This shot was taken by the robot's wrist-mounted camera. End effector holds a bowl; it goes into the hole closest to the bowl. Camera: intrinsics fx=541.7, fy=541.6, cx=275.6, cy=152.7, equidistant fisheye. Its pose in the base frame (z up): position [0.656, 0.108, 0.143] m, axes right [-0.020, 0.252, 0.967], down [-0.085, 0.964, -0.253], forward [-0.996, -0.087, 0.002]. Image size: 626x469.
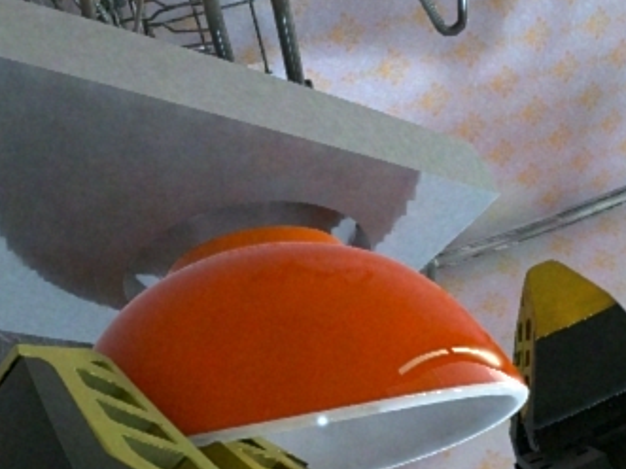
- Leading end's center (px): (258, 276)
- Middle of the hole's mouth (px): (250, 281)
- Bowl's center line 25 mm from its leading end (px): (272, 356)
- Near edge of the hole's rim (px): (234, 204)
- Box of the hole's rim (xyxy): [123, 201, 370, 337]
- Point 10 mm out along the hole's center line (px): (254, 307)
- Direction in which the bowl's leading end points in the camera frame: [-0.17, -0.74, 0.65]
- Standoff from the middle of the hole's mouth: 12.9 mm
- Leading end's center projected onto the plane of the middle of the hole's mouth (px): (251, 240)
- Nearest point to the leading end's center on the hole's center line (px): (256, 314)
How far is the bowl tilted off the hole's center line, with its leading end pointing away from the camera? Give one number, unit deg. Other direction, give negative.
-3
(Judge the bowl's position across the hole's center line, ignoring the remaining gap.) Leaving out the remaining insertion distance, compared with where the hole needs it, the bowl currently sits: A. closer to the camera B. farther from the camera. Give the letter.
A
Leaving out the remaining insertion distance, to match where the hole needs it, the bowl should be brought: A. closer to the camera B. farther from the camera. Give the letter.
B
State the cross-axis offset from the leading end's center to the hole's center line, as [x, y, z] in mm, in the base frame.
[-18.6, 14.7, -5.5]
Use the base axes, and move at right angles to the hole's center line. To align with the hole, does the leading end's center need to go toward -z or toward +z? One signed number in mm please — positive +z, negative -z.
-5.5
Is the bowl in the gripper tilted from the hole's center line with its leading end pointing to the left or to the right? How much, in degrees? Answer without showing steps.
Right, 1°
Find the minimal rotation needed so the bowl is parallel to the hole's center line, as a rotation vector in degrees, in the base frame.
[1, -1, -3]
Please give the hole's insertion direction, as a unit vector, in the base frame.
[-0.62, -0.78, 0.00]
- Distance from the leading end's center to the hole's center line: 24.4 mm
